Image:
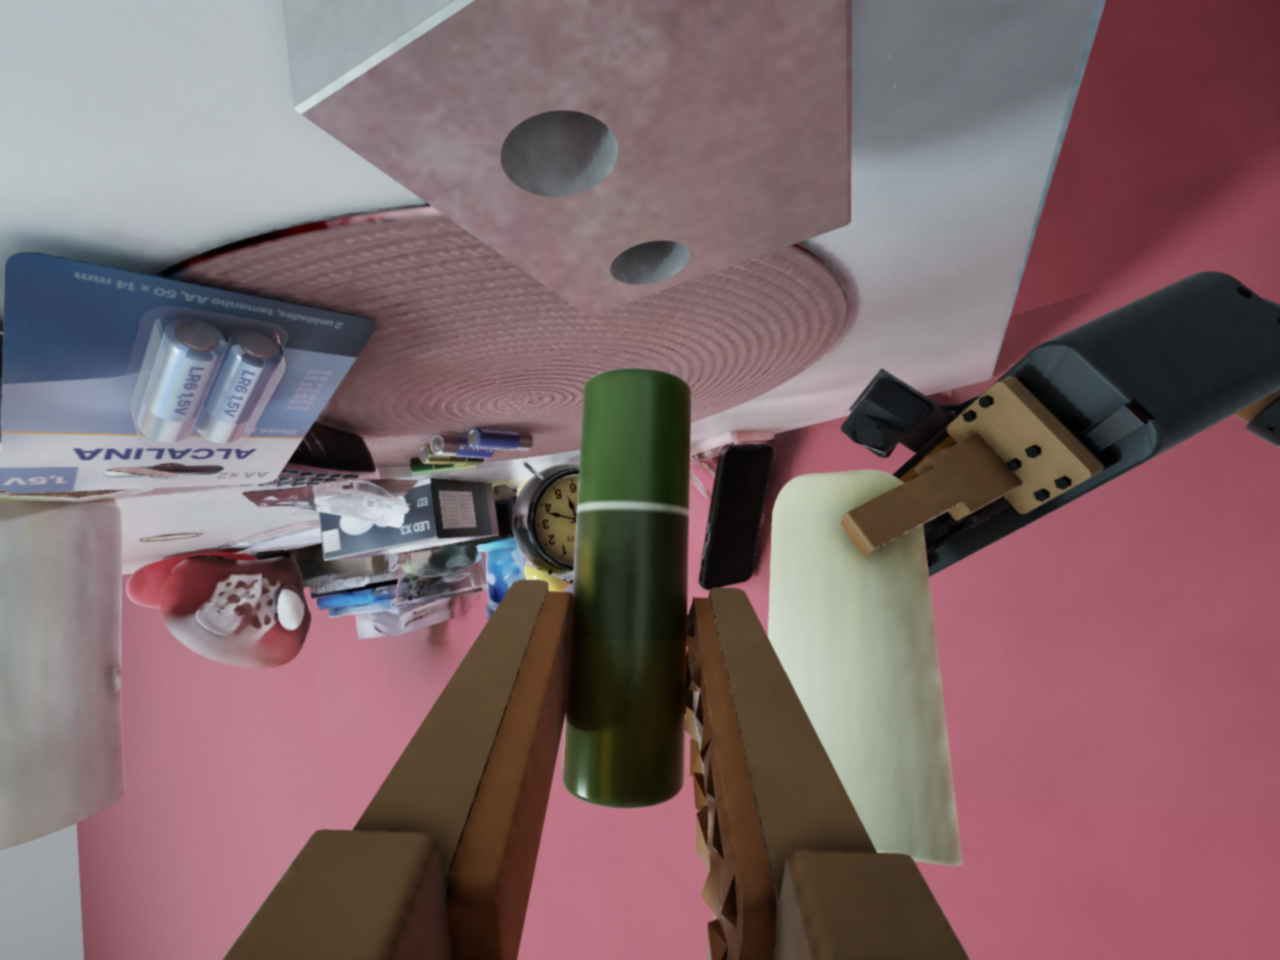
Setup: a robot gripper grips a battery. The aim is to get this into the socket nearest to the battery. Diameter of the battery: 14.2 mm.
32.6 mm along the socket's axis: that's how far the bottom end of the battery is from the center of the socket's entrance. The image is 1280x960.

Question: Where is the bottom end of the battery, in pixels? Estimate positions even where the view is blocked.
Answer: (638, 376)
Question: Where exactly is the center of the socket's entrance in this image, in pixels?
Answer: (560, 158)
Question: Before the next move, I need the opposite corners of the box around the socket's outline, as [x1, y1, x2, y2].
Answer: [500, 110, 618, 196]
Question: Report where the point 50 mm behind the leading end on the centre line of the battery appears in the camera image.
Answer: (622, 784)
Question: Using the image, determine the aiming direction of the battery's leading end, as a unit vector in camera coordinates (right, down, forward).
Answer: [0.03, -0.98, 0.18]
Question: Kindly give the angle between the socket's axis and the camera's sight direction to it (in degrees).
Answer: 52°
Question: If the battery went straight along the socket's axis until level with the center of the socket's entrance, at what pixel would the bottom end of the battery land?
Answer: (598, 152)
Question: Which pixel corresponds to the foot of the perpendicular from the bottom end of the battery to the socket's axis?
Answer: (598, 383)
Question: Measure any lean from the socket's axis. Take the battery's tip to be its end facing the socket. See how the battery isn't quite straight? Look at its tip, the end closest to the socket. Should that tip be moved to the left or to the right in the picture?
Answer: Left
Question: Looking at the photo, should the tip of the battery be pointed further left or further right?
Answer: It should be pointed further left.
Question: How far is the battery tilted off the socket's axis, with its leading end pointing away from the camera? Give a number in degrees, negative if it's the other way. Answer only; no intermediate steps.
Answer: 4
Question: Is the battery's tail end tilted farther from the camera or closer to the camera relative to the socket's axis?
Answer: closer
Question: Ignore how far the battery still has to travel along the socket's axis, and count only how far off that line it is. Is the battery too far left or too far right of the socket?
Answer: right
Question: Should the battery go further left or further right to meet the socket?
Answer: left
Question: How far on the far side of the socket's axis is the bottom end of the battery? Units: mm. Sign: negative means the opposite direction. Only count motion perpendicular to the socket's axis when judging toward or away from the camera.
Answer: 0.1
